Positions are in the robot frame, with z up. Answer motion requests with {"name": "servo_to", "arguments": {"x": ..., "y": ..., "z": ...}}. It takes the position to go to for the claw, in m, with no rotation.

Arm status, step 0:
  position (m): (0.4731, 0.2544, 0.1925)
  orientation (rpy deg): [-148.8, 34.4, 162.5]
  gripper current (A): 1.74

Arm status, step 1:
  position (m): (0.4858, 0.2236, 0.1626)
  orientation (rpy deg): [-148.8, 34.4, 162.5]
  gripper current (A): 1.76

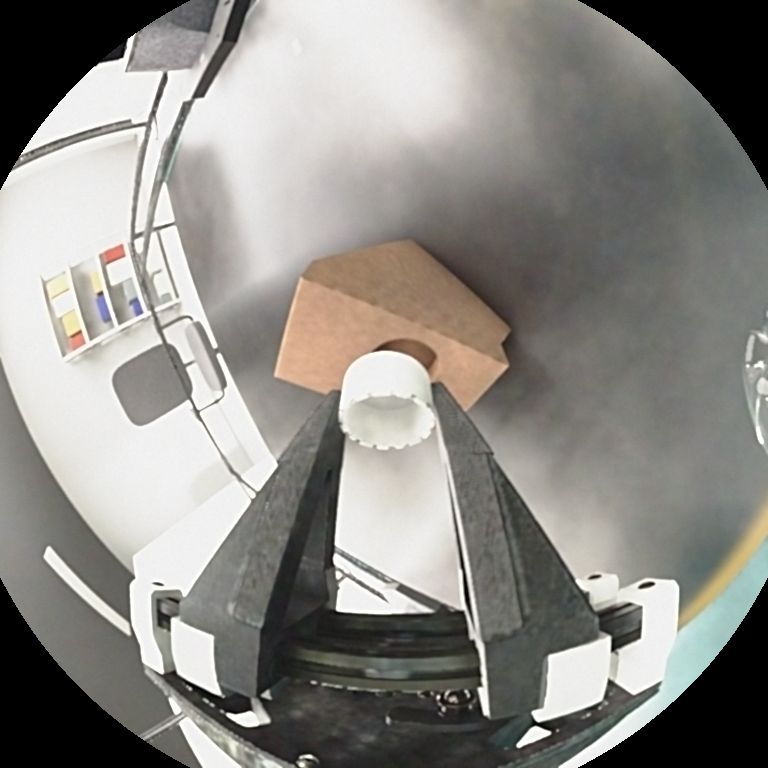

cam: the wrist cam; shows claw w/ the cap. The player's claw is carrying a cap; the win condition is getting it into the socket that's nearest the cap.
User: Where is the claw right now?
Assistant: (0.4858, 0.2236, 0.1626)

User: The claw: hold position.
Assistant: {"name": "servo_to", "arguments": {"x": 0.4858, "y": 0.2236, "z": 0.1626}}
